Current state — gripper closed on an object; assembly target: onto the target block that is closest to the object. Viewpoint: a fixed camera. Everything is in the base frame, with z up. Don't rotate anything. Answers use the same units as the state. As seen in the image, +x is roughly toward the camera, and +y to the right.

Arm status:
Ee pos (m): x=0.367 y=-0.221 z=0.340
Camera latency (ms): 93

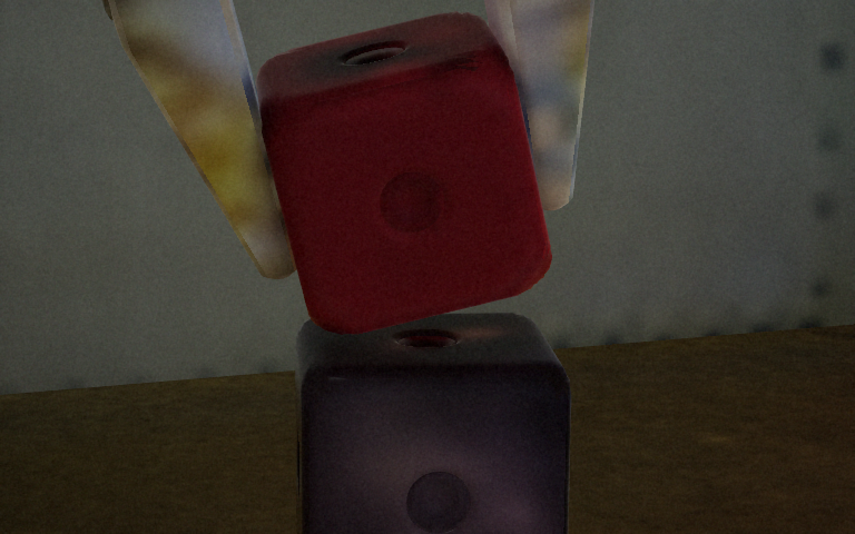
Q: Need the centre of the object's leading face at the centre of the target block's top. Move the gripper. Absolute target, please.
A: x=0.369 y=-0.221 z=0.332
